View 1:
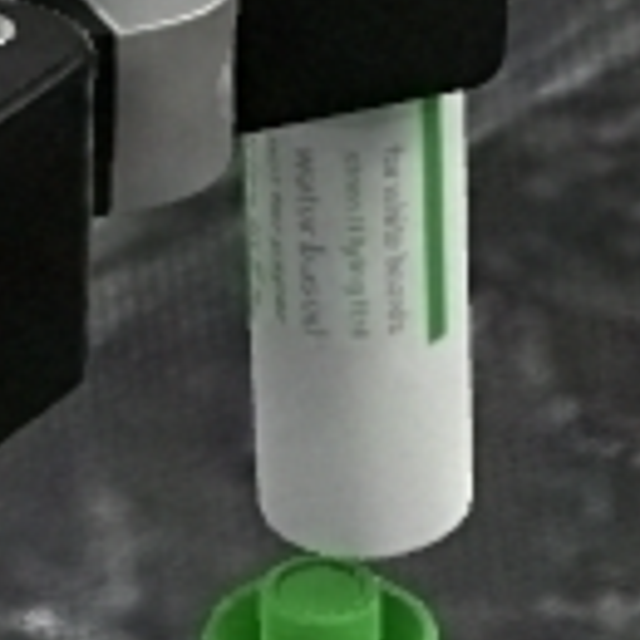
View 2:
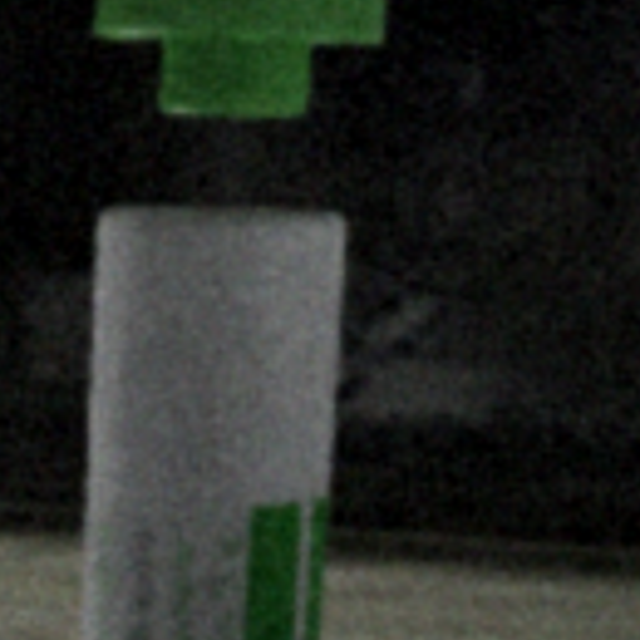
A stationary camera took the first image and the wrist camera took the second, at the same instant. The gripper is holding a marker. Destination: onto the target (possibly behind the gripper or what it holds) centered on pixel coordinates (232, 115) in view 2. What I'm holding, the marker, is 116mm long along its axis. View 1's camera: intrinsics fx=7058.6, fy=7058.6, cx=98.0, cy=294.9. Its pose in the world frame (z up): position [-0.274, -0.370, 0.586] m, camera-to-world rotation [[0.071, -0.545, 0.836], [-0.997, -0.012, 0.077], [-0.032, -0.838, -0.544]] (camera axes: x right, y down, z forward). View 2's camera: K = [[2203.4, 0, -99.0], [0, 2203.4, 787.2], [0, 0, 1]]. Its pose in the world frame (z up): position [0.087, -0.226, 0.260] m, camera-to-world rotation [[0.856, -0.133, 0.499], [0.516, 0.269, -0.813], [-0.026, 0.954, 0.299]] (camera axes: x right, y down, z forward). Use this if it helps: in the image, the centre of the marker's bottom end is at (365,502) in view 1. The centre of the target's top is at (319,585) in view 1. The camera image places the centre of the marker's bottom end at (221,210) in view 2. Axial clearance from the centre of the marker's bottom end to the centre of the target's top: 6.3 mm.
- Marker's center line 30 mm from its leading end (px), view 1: (353,180)
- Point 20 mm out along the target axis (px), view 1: (316,376)
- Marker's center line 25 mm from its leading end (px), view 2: (203,569)
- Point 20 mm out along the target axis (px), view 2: (211,419)
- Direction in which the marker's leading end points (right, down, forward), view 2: [0.01, -0.96, -0.29]
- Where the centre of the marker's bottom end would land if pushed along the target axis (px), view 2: (228,115)
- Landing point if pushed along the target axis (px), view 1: (366,567)
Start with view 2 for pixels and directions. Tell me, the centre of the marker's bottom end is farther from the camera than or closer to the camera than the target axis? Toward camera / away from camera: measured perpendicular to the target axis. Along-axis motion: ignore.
Farther
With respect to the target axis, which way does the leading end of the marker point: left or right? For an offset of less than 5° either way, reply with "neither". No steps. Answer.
neither
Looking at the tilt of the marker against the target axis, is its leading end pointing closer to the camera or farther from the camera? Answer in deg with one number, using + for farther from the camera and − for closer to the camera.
0.7
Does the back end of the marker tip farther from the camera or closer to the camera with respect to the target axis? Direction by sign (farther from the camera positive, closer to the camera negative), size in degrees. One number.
-0.7
